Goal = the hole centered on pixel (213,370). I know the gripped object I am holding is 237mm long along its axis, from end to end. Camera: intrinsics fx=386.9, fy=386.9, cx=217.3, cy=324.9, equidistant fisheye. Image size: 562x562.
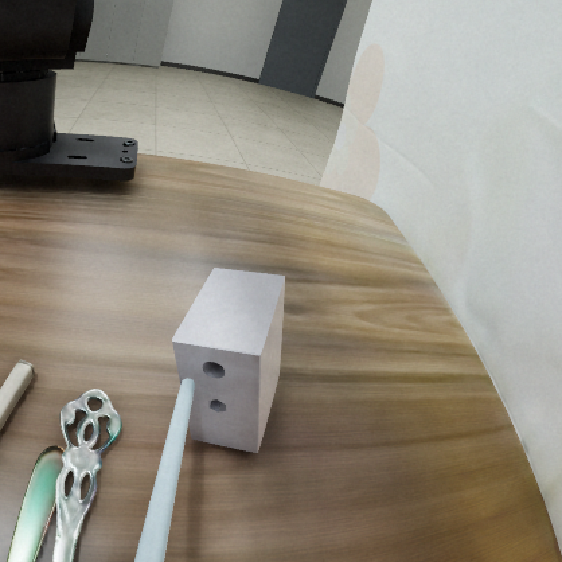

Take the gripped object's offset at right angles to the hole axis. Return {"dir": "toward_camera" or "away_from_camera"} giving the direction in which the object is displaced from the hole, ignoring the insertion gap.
{"dir": "away_from_camera"}

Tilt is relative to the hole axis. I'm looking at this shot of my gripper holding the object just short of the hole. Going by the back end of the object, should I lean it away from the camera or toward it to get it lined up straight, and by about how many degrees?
Away from the camera, 19°

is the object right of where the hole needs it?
no

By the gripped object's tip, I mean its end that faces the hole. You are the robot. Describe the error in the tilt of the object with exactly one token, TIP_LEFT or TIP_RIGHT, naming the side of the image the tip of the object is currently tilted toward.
TIP_LEFT

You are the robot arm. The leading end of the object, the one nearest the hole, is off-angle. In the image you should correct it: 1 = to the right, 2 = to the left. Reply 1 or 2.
1

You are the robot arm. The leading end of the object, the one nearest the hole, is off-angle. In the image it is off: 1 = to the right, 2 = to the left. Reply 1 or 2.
2
